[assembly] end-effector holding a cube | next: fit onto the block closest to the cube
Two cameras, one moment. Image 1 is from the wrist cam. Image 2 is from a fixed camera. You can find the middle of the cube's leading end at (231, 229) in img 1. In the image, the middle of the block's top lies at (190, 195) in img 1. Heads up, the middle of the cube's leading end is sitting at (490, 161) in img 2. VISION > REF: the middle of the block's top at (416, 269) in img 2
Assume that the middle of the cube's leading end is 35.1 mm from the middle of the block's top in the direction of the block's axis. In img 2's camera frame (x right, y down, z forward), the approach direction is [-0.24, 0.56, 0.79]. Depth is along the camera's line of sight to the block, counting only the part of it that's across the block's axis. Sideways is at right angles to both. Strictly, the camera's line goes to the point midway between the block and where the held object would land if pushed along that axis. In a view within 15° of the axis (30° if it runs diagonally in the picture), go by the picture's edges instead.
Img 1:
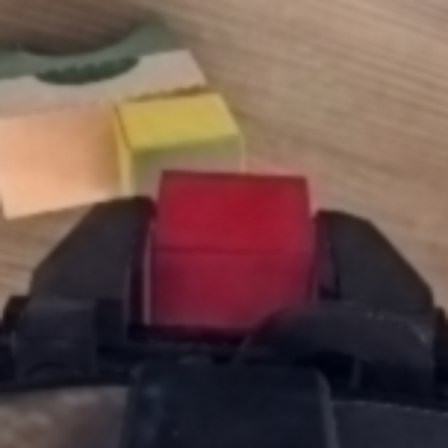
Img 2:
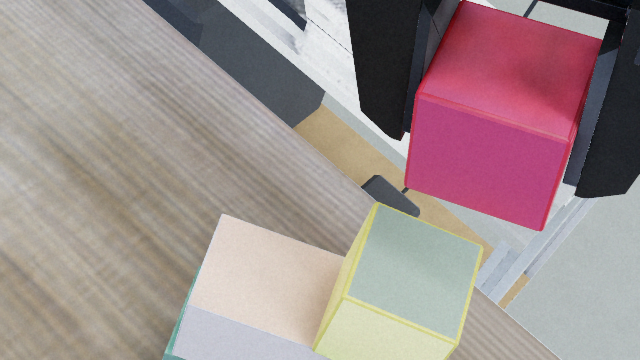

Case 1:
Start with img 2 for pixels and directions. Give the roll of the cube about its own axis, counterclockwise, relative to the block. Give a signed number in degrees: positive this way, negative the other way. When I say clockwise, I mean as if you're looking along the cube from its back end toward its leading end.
-5
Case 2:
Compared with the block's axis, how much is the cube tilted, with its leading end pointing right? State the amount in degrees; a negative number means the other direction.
12
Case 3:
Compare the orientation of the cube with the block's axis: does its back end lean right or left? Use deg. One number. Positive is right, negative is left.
-12
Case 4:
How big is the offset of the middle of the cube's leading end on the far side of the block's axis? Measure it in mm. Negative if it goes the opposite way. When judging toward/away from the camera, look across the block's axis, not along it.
9.7
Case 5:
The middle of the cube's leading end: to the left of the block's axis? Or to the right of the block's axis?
Right
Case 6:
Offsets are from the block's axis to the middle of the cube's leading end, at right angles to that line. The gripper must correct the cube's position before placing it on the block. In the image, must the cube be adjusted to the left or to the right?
To the left
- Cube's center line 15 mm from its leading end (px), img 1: (230, 268)
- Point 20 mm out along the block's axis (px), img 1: (205, 234)
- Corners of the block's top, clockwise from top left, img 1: (126, 149), (245, 134), (248, 238), (137, 254)
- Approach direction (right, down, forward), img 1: [-0.22, -0.52, 0.83]
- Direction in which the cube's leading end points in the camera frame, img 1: [0.01, -0.57, 0.82]
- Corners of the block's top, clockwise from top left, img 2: (375, 198), (486, 244), (459, 346), (340, 296)
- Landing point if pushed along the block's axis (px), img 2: (436, 244)
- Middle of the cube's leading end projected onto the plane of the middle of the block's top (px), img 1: (200, 161)
